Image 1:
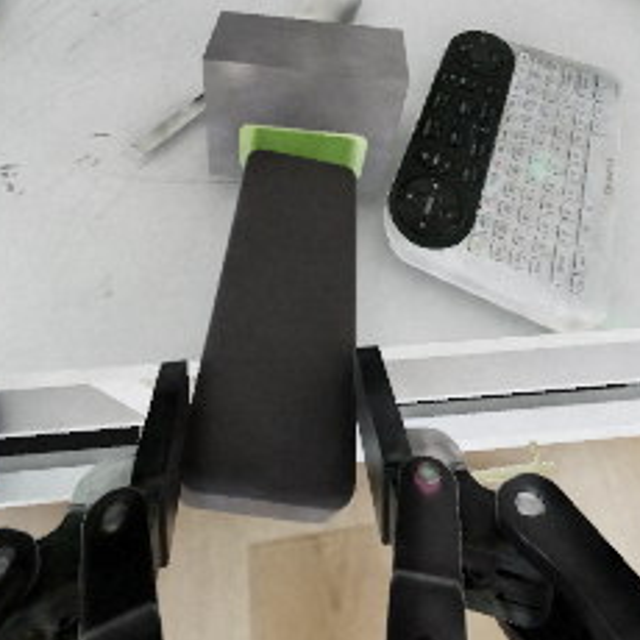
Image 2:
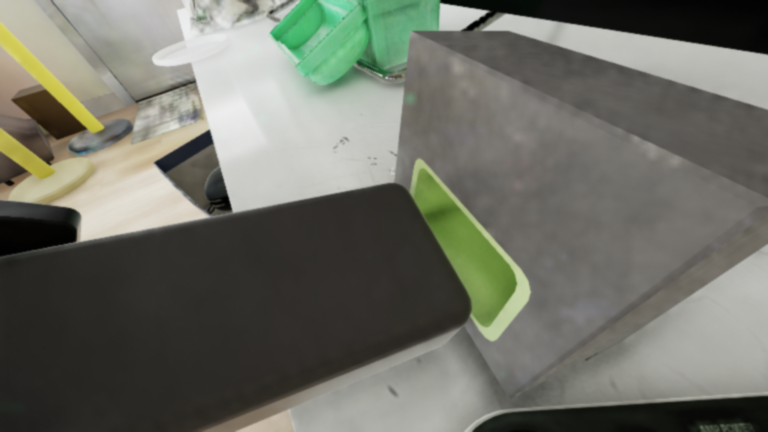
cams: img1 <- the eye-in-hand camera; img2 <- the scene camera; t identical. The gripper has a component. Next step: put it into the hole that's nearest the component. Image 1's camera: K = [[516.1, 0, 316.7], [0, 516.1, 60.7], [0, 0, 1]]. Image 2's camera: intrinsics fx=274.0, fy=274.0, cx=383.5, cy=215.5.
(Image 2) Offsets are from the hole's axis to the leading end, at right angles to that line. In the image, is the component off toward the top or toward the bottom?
Bottom
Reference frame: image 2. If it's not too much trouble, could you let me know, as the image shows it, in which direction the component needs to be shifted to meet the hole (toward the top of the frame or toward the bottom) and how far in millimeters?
Toward the top of the frame, 2.3 mm
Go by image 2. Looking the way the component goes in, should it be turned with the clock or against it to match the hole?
Against it
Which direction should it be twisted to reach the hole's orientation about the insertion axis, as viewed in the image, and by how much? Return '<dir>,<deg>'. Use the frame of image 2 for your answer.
counterclockwise,8
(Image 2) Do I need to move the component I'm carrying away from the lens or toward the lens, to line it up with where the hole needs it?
I need to move it toward the lens.
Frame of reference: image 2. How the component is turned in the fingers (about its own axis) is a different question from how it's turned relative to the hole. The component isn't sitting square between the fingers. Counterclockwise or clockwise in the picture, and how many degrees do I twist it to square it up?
Counterclockwise, 11°
